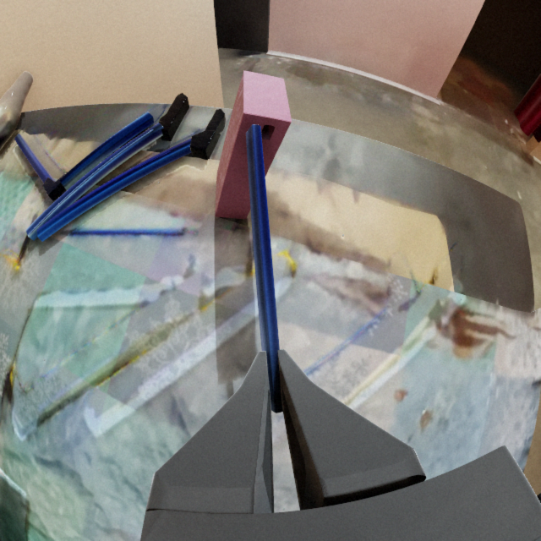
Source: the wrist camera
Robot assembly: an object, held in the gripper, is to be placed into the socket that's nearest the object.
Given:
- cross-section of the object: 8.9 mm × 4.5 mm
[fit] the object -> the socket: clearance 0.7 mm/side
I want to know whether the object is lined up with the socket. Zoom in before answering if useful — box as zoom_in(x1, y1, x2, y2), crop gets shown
zoom_in(190, 80, 310, 200)
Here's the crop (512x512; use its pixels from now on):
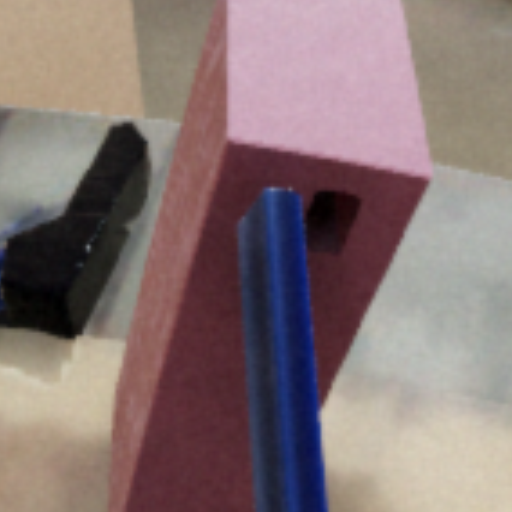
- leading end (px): (268, 209)
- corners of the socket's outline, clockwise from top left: (317, 187), (365, 196), (339, 255), (293, 247)
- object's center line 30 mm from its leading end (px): (286, 445)
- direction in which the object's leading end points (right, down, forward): [-0.08, -0.99, 0.10]

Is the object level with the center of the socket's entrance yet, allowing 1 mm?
no
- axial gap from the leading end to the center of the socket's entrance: 4.5 mm
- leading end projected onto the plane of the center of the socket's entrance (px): (267, 184)

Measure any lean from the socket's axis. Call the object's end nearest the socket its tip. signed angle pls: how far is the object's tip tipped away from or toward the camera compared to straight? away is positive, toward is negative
-14°

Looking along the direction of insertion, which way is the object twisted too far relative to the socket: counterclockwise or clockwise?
clockwise

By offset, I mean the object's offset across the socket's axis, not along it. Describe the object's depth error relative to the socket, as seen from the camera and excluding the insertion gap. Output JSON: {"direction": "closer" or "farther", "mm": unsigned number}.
{"direction": "closer", "mm": 6.7}

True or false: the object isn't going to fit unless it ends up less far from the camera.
False

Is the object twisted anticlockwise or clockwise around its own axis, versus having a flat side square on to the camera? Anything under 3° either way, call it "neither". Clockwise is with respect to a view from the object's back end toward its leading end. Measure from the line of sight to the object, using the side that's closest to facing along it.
clockwise

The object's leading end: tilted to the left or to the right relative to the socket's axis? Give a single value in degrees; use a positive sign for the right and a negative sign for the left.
-1
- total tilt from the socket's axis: 14°
